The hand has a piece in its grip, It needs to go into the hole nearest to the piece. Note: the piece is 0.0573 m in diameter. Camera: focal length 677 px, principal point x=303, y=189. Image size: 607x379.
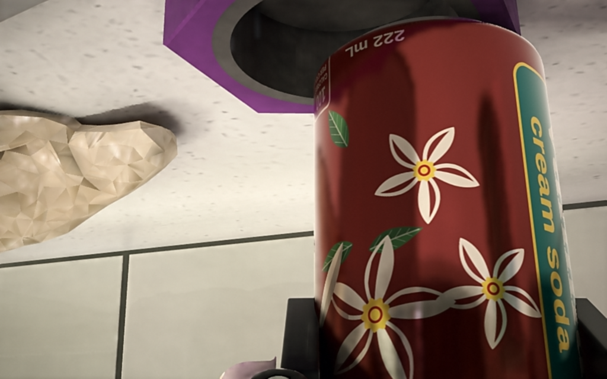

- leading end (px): x=424, y=66
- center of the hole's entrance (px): x=345, y=48
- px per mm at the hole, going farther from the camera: 2.0
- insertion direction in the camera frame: [-0.02, -0.95, 0.32]
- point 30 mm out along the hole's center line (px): x=350, y=157
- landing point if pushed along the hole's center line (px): x=423, y=52
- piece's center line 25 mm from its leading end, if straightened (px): x=431, y=156
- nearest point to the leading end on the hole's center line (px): x=346, y=62
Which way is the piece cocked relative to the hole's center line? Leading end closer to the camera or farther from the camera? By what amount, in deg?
2 degrees farther
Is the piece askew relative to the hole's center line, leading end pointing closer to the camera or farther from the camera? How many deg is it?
2 degrees farther
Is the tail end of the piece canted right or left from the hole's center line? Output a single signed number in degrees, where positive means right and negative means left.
-1
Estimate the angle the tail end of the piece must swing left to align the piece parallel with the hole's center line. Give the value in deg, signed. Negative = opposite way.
-1
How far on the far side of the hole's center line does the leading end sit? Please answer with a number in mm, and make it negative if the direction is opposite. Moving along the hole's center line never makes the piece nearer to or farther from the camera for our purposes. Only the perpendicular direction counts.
5.6
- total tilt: 2 degrees
